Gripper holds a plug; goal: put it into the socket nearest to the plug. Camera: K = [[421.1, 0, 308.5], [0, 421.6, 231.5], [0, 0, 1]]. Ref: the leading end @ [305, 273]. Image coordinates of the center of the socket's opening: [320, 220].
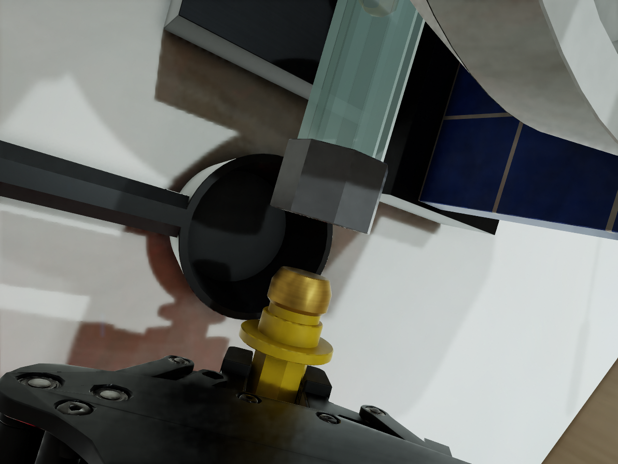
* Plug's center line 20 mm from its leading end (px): [286, 338]
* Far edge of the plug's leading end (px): [306, 270]
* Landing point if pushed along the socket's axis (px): [320, 220]
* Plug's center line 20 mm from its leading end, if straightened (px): [286, 338]
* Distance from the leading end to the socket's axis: 1.8 mm
